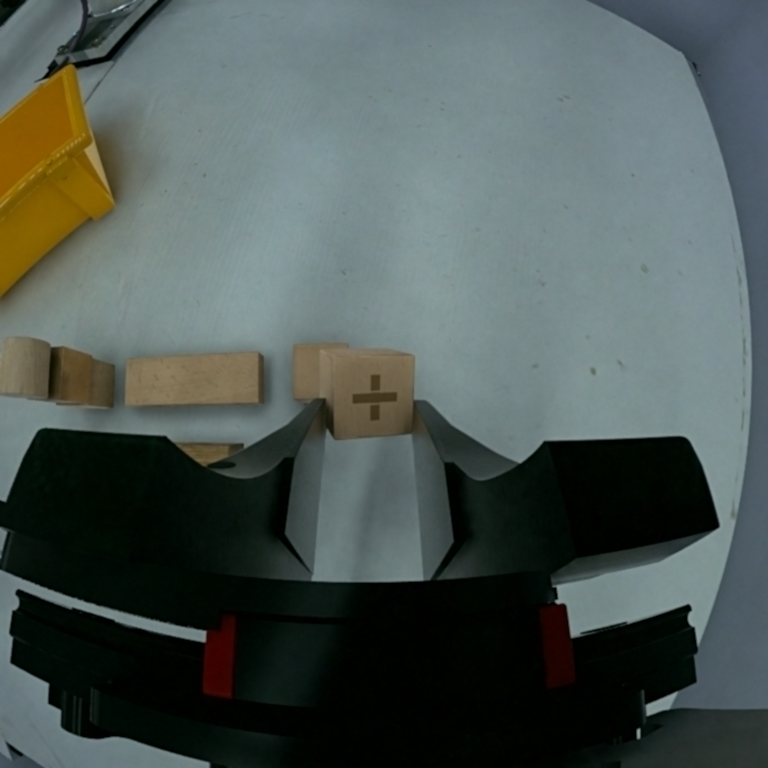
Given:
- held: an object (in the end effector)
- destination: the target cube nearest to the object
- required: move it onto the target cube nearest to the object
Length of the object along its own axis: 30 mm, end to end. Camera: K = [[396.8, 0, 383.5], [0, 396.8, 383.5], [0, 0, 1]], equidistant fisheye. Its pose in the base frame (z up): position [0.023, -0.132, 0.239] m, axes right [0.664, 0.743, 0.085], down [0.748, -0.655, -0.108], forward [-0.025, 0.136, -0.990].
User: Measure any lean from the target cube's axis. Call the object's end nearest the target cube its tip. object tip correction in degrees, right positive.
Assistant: 14
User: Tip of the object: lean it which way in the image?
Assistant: Right
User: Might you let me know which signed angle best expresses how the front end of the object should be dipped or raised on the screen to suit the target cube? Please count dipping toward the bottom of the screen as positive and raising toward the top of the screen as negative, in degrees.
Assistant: +16°
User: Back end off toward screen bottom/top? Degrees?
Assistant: Toward screen bottom, 16°
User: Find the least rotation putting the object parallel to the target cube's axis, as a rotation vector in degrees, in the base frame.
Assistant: [0, -21, 0]
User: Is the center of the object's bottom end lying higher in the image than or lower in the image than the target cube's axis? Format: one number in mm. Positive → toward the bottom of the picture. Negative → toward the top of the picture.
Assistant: 10.9
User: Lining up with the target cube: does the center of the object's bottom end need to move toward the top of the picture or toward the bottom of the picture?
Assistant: up
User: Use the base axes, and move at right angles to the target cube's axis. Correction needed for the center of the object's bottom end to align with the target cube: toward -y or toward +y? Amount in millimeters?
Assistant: 5.8 mm -y
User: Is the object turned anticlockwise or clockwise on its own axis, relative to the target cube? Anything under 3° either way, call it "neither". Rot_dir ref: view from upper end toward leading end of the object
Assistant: neither
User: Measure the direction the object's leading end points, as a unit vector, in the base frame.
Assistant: [-0.36, 0.00, -0.93]
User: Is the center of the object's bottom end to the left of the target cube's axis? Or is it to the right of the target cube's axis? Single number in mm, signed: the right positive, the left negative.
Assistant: 17.6
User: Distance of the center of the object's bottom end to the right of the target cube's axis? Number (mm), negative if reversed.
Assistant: 17.6
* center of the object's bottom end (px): x=354, y=383
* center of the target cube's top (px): x=320, y=371
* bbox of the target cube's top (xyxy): [292, 342, 349, 400]
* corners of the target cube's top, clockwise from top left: x=292, y=343, x=348, y=342, x=349, y=399, x=292, y=400
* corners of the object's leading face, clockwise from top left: x=319, y=348, x=388, y=347, x=387, y=415, x=319, y=419
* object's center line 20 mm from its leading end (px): x=367, y=392
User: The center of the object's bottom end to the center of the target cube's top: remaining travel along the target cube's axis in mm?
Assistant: Unclear from nearly end-on: about 30 to 52 mm. A look from the side would help.
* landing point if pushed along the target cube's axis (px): x=353, y=391
